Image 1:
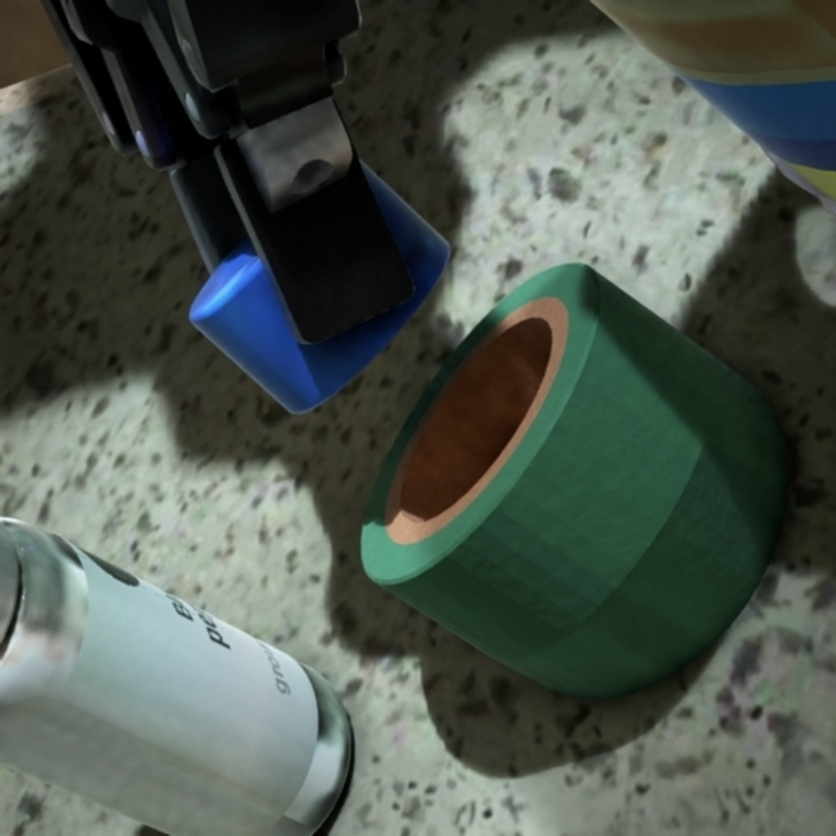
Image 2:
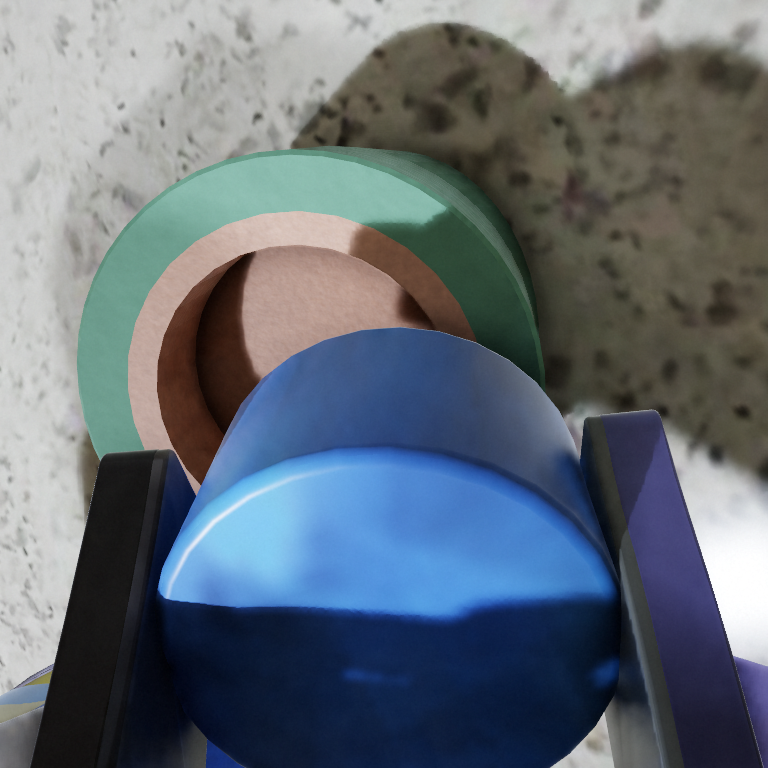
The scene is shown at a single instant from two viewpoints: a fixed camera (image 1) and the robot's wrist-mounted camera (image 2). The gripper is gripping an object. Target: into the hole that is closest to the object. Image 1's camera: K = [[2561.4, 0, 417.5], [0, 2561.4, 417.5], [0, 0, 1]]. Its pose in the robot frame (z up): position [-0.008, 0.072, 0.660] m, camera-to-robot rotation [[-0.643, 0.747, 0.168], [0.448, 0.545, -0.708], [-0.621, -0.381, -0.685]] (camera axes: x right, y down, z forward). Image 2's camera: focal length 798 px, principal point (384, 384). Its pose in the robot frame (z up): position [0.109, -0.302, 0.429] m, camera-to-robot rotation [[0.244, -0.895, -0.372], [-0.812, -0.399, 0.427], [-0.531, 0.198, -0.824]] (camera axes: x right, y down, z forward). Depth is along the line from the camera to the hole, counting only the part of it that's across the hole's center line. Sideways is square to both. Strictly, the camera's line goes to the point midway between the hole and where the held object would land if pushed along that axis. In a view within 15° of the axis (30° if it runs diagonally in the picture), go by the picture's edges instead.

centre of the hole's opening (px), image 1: (474, 419)
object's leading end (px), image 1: (373, 331)
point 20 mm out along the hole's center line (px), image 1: (385, 358)
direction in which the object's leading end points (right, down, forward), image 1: [0.72, 0.66, 0.23]
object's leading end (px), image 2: (398, 489)
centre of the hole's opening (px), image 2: (302, 398)
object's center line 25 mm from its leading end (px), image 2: (389, 645)
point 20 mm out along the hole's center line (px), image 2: (265, 452)
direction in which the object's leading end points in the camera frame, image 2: [0.05, -0.44, 0.90]
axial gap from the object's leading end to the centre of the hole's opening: 20 mm
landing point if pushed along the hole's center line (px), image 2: (413, 429)
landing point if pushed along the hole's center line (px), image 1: (459, 390)
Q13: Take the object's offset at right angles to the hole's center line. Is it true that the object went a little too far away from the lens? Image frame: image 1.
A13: Yes
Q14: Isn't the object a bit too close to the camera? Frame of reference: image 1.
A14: No
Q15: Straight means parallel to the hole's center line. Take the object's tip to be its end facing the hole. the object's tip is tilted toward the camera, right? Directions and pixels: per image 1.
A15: yes
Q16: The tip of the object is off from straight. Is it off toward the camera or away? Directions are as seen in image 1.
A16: toward
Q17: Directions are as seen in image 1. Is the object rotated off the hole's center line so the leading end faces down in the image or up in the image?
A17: down
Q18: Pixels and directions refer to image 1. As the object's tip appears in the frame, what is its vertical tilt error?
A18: Tip tilted down
